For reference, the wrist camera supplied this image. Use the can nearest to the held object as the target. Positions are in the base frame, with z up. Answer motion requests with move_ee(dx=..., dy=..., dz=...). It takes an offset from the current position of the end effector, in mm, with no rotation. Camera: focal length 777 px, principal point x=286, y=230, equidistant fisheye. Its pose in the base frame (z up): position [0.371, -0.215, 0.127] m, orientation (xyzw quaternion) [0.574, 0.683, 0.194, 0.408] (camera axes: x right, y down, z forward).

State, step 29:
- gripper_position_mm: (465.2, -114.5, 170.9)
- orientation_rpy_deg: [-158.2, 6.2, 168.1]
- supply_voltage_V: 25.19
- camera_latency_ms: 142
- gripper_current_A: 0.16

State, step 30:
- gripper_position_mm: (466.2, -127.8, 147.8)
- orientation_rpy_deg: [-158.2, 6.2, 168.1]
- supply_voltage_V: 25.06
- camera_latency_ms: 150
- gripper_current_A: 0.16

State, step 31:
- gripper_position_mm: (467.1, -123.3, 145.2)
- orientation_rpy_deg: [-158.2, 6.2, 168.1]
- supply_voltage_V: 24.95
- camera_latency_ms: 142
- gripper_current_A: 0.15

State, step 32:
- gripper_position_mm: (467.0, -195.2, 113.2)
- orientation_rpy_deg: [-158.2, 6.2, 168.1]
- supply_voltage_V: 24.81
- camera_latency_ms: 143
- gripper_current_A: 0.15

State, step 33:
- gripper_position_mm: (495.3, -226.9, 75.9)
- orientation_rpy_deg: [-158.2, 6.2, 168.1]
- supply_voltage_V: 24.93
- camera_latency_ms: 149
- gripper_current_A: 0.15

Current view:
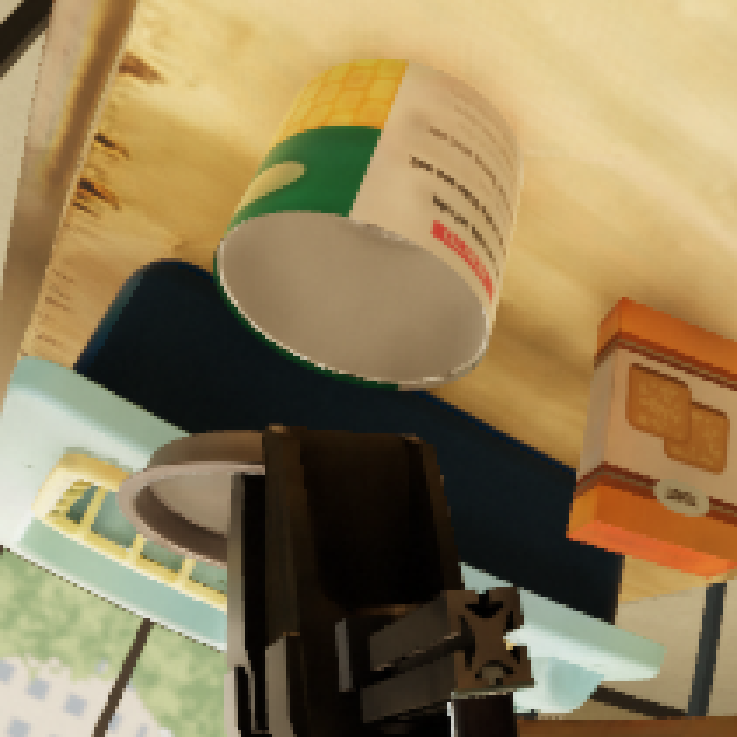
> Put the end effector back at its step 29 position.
move_ee(dx=-30.1, dy=112.4, dz=95.0)
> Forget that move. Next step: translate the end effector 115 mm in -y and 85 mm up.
move_ee(dx=0.0, dy=-115.0, dz=85.0)
